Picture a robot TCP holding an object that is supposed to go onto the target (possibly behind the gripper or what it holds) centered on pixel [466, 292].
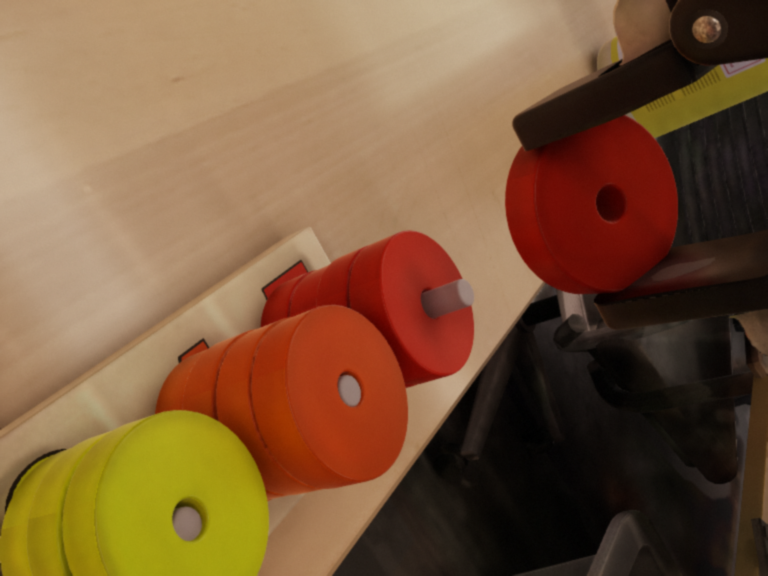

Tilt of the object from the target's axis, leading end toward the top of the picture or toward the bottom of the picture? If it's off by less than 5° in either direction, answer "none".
up
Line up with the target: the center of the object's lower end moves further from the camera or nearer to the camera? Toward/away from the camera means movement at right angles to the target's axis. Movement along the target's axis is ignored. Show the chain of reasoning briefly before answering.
Leading end at [577, 206], target at [466, 292]
Gap along the axis ≈ 33.8 mm
Pushed straight on, it lands at [449, 257]
Its miss has a component of 4.1 px nearer to the camera
Scale that way ≈ 2.2 px/mm
Offset = 4.1 / 2.2 = 1.9 mm
Answer: further
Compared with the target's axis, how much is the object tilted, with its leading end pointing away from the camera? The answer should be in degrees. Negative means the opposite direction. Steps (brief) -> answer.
If it were straight, the object would be seen about 68° from end-on
It's seen about 39° from end-on
Its back end leans 68 - 39 = 29° nearer to the camera, so its leading end points further from the camera
Answer: 29
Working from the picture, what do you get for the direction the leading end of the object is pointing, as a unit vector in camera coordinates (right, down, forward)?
[-0.43, 0.04, 0.90]
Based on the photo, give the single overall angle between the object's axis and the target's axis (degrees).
30
